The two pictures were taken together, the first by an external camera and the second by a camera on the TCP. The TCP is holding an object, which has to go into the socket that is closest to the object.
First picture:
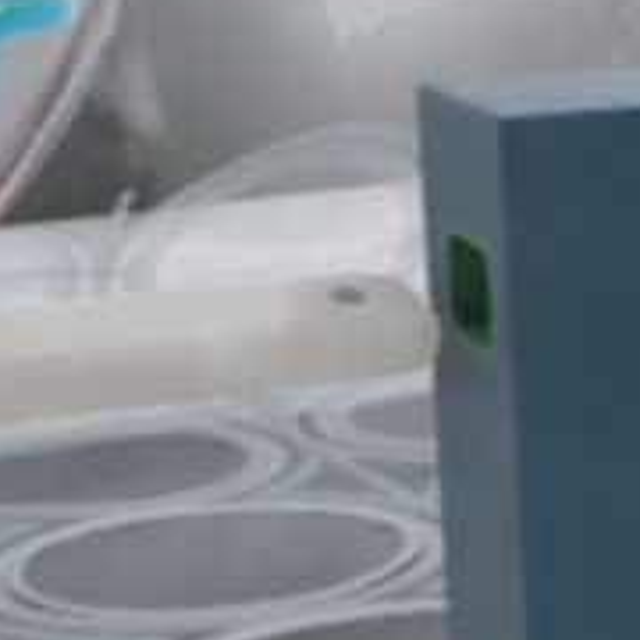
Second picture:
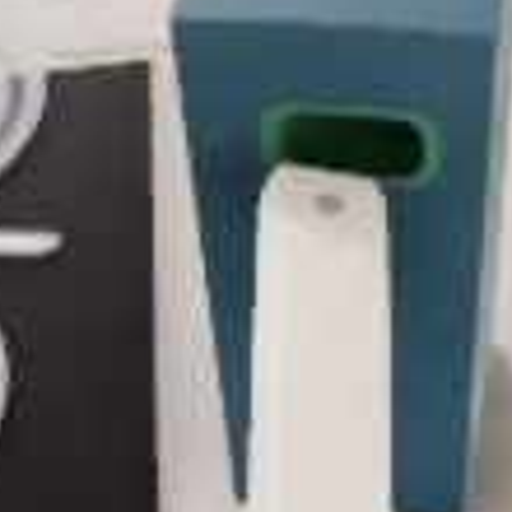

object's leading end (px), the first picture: (424, 319)
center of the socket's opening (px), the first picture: (469, 289)
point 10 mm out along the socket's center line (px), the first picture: (352, 301)
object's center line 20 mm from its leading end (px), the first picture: (196, 344)
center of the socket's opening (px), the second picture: (350, 145)
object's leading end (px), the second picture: (323, 182)
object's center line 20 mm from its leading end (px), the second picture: (322, 311)
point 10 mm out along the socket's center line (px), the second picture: (335, 205)
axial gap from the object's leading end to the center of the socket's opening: 3 mm
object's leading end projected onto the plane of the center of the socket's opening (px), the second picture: (328, 161)
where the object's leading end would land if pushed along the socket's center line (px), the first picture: (464, 315)
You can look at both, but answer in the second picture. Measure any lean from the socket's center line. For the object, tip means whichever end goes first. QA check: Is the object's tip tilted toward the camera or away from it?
The tip is tilted 3° away from the camera.
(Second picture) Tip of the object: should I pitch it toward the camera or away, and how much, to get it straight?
Toward, 3°
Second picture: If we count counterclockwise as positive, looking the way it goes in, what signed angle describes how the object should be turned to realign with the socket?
15°
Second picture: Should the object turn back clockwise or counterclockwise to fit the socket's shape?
counterclockwise
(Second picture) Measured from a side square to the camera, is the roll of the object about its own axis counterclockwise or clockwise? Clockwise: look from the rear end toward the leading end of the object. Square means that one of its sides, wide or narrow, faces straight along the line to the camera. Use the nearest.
clockwise
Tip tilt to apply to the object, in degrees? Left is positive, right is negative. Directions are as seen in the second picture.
-8°
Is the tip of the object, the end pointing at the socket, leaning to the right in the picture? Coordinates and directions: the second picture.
No
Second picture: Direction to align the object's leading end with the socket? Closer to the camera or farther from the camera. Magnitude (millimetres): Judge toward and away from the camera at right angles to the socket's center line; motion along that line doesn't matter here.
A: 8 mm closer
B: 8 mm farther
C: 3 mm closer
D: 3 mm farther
C
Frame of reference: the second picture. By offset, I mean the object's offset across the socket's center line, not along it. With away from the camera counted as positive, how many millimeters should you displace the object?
-3 mm
